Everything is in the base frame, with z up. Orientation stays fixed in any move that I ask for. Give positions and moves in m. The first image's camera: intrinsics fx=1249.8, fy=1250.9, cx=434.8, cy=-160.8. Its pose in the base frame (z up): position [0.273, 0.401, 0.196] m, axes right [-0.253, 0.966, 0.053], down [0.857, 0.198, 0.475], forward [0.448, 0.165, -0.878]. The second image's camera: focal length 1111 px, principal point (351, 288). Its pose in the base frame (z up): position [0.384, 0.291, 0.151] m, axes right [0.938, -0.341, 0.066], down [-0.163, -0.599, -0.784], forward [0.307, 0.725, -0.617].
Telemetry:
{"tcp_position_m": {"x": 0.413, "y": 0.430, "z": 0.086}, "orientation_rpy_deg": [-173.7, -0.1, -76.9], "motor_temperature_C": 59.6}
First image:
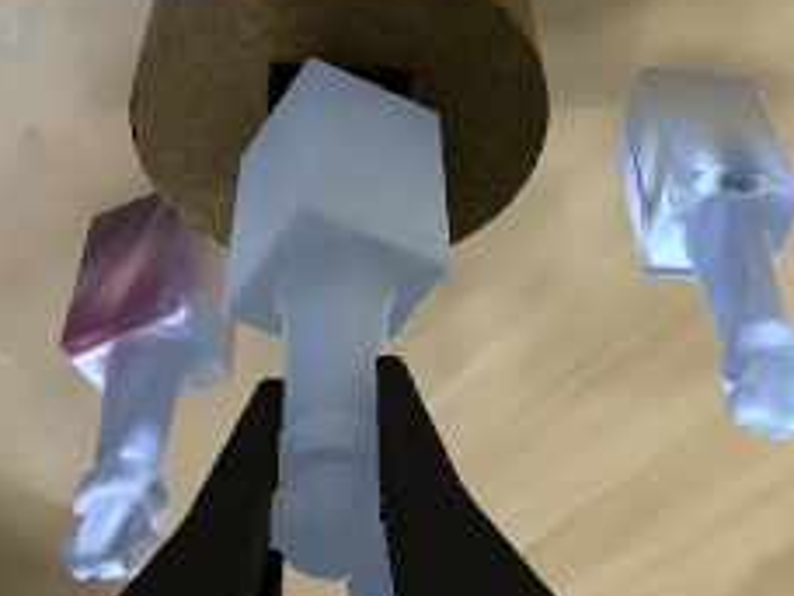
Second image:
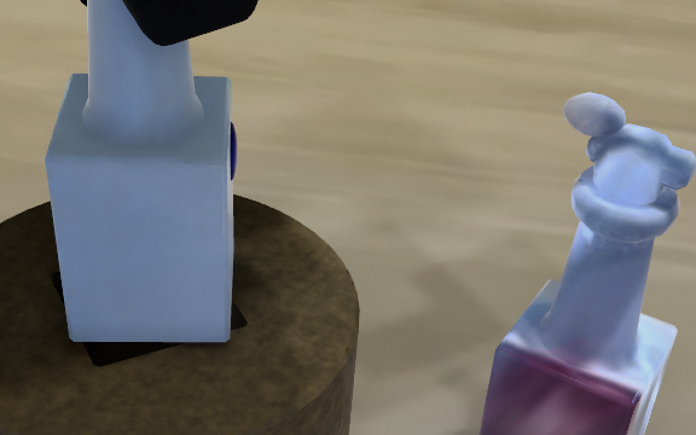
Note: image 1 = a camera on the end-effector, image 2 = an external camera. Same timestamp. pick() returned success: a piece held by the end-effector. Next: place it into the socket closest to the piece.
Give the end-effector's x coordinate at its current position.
0.413 m
